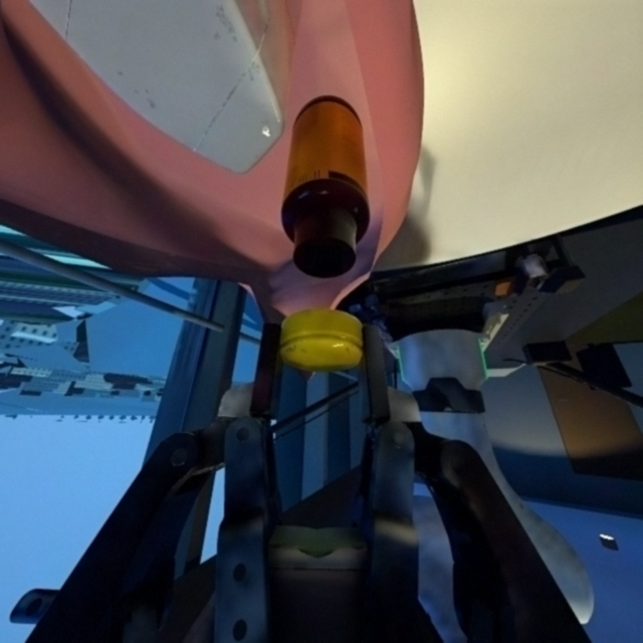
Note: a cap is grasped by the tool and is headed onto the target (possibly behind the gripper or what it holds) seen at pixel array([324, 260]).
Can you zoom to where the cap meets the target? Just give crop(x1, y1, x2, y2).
crop(210, 190, 450, 430)
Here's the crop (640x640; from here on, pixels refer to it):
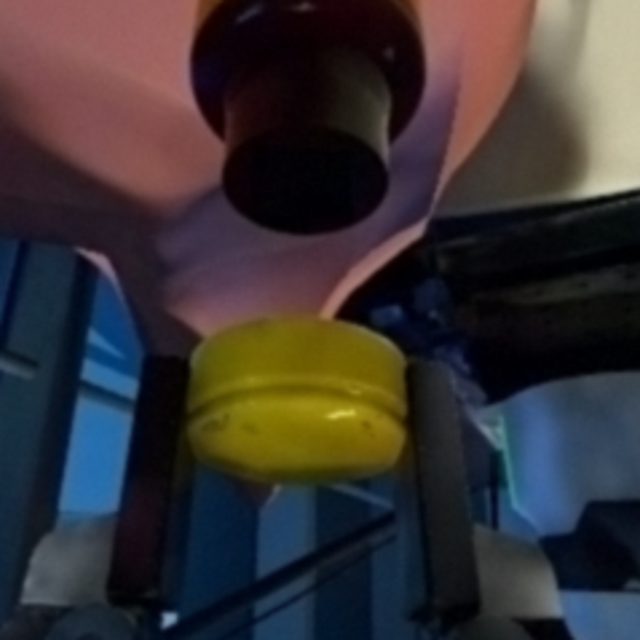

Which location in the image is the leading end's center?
(298, 376)

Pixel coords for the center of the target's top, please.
(304, 187)

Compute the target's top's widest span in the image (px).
167 px

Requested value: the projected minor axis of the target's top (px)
111 px

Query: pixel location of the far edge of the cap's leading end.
(297, 420)

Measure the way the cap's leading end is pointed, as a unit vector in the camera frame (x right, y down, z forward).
[0.03, -0.86, 0.51]

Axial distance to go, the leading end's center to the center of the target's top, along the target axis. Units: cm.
3.42 cm

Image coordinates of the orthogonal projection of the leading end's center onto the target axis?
(300, 351)

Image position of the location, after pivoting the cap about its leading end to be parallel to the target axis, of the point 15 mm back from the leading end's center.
(296, 456)

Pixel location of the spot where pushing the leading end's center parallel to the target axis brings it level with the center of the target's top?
(302, 224)

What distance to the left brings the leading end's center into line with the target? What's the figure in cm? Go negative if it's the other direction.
-0.03

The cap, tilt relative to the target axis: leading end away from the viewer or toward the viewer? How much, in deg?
Away, 7°

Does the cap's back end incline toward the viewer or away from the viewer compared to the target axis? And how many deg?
Toward, 7°

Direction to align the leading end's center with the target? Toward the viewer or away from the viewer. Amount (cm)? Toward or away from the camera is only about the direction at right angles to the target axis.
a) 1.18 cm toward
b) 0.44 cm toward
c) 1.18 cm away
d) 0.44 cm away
a

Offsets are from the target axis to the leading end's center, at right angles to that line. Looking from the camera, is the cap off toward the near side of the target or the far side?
Far side
